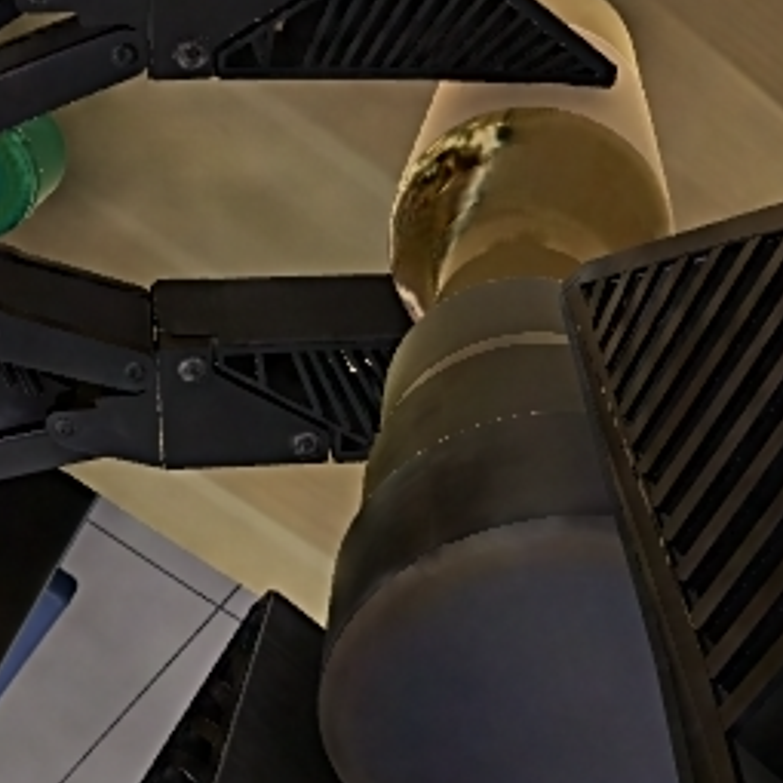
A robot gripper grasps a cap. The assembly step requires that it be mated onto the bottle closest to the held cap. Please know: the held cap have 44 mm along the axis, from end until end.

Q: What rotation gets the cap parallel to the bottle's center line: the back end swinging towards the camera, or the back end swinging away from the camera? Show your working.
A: If it were straight, the cap would be seen about 30° from end-on
It's seen about 28° from end-on
Its back end leans 30 - 28 = 2° towards the camera, so its leading end points away from the camera
Answer: Away
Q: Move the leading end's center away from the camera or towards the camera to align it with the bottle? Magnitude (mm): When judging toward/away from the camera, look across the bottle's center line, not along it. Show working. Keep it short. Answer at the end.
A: Leading end at (520, 400), bottle at (524, 332)
Gap along the axis ≈ 38.7 mm
Pushed straight on, it lands at (533, 247)
Its miss has a component of 85.0 px towards the camera
Scale that way ≈ 6.99 px/mm
Offset = 85.0 / 6.99 = 12.2 mm
Answer: Away, 12.2 mm
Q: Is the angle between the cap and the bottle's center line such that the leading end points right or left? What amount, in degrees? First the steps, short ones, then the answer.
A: Leading end at (520, 400)
30 mm back along its center line: (549, 586)
If it were straight, that would be at (502, 598)
The difference has a component of 45.4 px right
At about 13.14 px/mm, that's 45.4 / 13.14 = 3.5 mm
Its back end leans asin(3.5 / 30) = 7° that way, so its leading end points left
Answer: Left, 7 degrees
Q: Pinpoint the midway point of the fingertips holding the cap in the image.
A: (527, 554)
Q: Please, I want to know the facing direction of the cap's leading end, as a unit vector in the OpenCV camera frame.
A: [-0.01, -0.51, 0.86]
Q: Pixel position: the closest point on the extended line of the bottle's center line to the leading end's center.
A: (508, 501)
